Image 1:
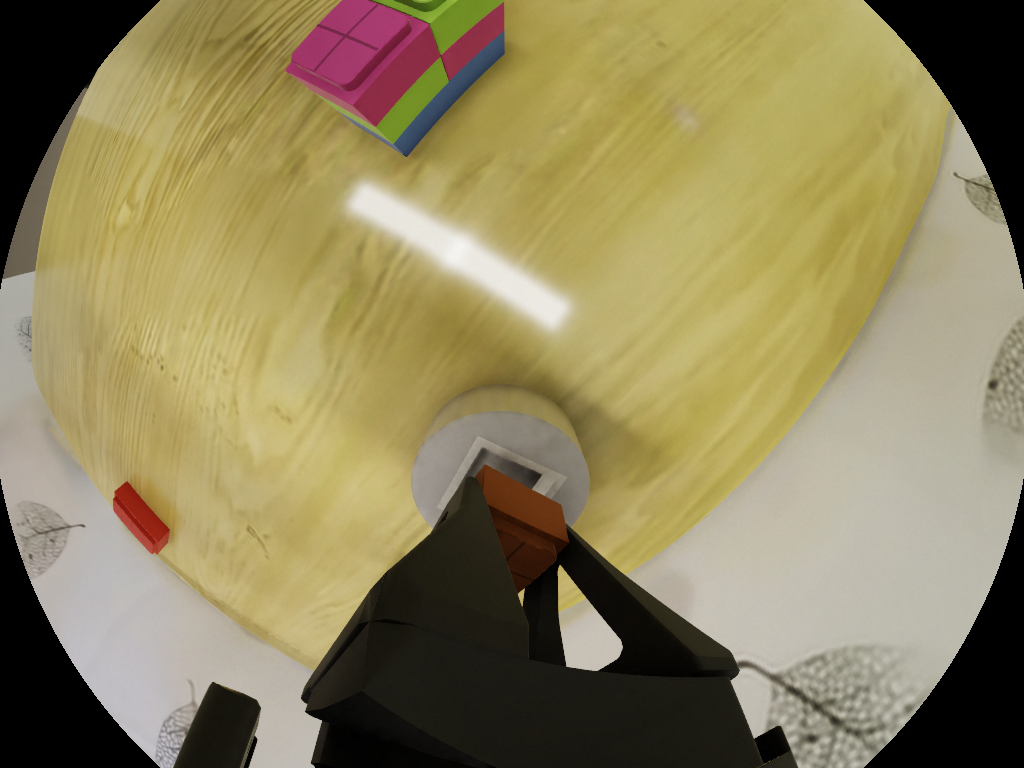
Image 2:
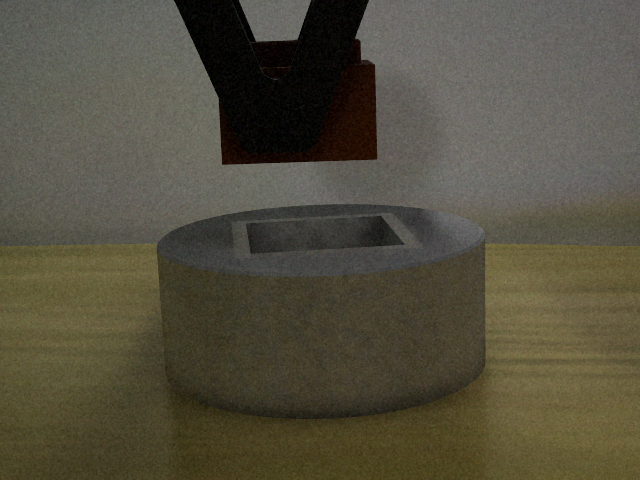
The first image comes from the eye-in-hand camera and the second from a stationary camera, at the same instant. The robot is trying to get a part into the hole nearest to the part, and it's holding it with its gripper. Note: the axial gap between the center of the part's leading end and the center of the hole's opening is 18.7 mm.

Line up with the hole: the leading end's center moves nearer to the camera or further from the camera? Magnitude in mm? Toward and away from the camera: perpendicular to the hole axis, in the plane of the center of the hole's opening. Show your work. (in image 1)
Image 1: leading end at (499, 515), hole at (500, 494)
Image 2: leading end at (300, 153), hole at (320, 233)
Let g be the gap along the axis, d the offset away from image 1's camera, and s the offset to the right in image 1
s ≈ -0.2 mm
In image 1 it looks 7.7 mm out along the axis: 0.6 g + 0.8 d = 7.7
In image 2 it looks 17.8 mm out along the axis: 0.98 g + 0.11 d + 0.18 s = 17.8
Solving: g = 18.7 mm, d = -4.4 mm
Final answer: Further, 4.4 mm
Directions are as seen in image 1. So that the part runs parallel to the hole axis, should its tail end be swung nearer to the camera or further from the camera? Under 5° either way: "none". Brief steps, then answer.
If it were straight, the part would be seen about 41° from end-on
It's seen about 41° from end-on
Its tail end leans 41 - 41 = 0°
Final answer: none
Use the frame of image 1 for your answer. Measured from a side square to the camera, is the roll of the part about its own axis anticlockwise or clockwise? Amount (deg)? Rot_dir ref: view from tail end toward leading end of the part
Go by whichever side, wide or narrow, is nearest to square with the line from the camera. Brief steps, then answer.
Across its leading end, its midline runs from (460, 495) to (535, 532)
Square to the camera, that would run from (454, 514) to (543, 515)
So it's rolled about 33° clockwise
Final answer: Clockwise, 33°
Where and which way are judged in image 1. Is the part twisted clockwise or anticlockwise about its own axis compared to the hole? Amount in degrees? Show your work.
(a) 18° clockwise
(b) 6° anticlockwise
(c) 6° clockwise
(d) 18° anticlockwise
Across its leading end, its midline runs from (460, 495) to (535, 532)
Matched to the hole, that would run from (457, 498) to (537, 530)
So it's rolled about 6° clockwise
Final answer: c
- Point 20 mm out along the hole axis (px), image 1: (499, 527)
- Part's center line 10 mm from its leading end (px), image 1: (498, 534)
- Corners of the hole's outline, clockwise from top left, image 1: (481, 446), (555, 480), (515, 533), (447, 505)
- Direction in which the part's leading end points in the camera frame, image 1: [-0.03, -0.34, 0.94]
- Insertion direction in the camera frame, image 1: [-0.01, -0.33, 0.94]
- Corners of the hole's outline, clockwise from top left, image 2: (245, 223), (381, 215), (405, 244), (250, 253)
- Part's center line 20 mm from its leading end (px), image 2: (297, 60)
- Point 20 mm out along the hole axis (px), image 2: (317, 145)
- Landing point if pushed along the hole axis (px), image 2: (304, 236)
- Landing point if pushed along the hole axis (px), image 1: (499, 485)
